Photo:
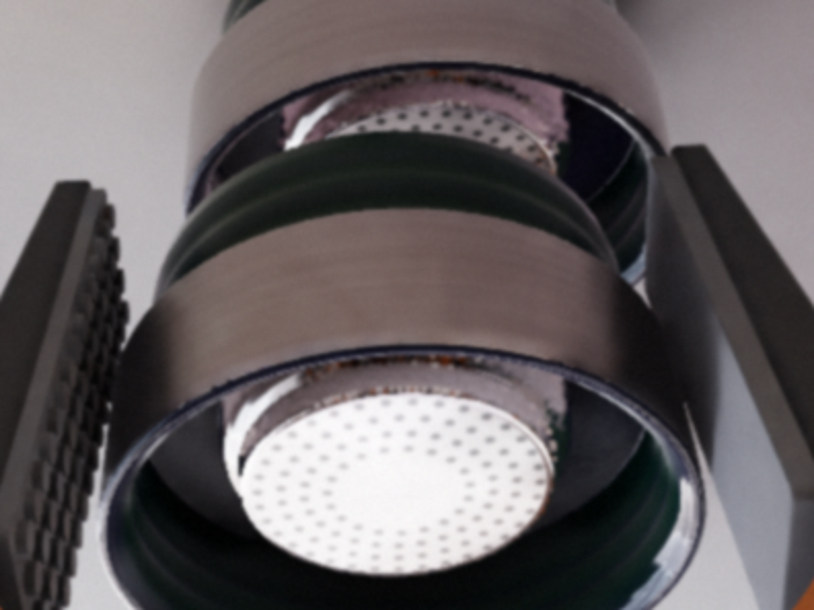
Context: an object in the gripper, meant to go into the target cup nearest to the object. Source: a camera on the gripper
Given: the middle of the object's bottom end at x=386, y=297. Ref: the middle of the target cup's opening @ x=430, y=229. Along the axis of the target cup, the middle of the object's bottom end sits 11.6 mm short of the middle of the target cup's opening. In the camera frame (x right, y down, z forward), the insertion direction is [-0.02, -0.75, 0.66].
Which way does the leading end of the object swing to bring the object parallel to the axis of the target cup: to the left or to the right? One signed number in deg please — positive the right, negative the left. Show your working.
Leading end at x=386, y=297
30 mm back along its center line: x=399, y=490
If it were straight, that would be at x=395, y=511
The difference has a component of 5.2 px to the right
At about 8.54 px/mm, that's 5.2 / 8.54 = 0.6 mm
Its back end leans asin(0.6 / 30) = 1° that way, so its leading end points to the left
Answer: +1
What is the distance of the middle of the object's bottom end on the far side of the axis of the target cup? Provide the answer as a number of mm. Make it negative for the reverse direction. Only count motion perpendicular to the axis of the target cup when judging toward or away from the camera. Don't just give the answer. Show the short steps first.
Leading end at x=386, y=297, target cup at x=430, y=229
Gap along the axis ≈ 11.6 mm
Pushed straight in, it lands at x=383, y=225
Its miss has a component of 6.1 px nearer to the camera
Scale that way ≈ 4.29 px/mm
Offset = 6.1 / 4.29 = 1.4 mm
Answer: -1.4
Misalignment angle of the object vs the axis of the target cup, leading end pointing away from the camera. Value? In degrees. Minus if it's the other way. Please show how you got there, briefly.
Leading end at x=386, y=297
30 mm back along its center line: x=399, y=490
If it were straight, that would be at x=395, y=511
The difference has a component of 17.4 px nearer to the camera
At about 3.83 px/mm, that's 17.4 / 3.83 = 4.5 mm
Its back end leans asin(4.5 / 30) = 9° that way, so its leading end points further from the camera
Answer: +9
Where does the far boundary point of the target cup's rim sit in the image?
x=434, y=352
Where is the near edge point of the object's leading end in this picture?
x=374, y=128
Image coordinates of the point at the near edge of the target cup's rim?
x=425, y=71
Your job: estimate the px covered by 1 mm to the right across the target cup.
7.3
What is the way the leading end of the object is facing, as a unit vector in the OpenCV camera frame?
[-0.03, -0.64, 0.77]
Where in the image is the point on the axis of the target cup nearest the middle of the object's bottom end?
x=435, y=300
